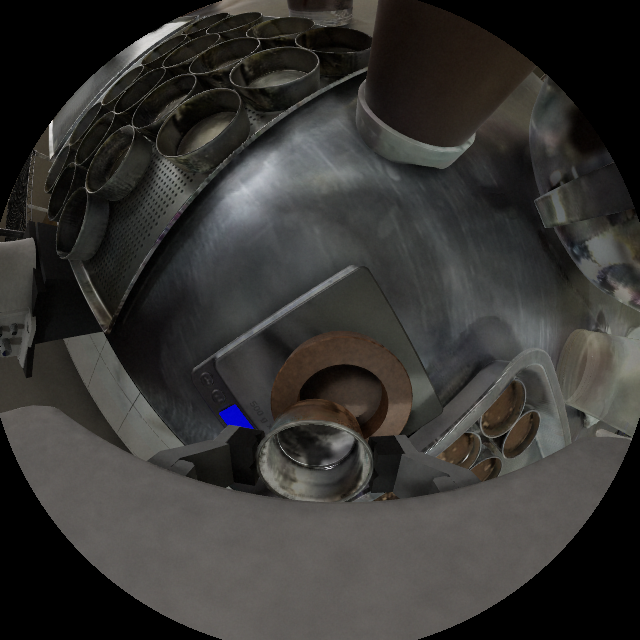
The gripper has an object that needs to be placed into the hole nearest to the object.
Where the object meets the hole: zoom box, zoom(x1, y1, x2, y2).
zoom(260, 310, 470, 520)
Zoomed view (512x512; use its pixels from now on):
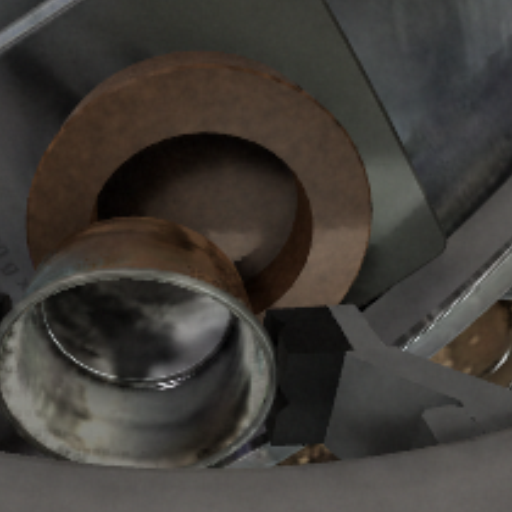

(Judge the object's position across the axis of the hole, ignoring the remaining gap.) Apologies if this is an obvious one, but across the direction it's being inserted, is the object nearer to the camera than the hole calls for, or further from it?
further

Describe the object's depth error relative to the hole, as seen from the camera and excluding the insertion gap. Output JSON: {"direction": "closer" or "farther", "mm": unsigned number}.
{"direction": "farther", "mm": 9.8}

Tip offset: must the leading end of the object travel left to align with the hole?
no

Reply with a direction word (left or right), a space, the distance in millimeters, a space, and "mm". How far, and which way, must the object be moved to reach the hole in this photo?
right 12.2 mm

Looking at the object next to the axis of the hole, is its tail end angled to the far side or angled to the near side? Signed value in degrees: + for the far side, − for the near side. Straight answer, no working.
-1
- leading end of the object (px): (137,308)
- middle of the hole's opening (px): (202,240)
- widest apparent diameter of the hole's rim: 225 px
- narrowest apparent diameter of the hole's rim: 196 px
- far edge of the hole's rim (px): (201,330)
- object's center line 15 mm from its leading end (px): (133,357)
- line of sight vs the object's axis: 33°
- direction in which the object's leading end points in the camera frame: [0.02, -0.07, 1.00]
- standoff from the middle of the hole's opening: 8.5 mm
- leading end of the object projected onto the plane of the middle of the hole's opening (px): (139,284)
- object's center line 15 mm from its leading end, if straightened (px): (132,358)
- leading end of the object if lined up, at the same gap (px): (205,261)
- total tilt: 1°
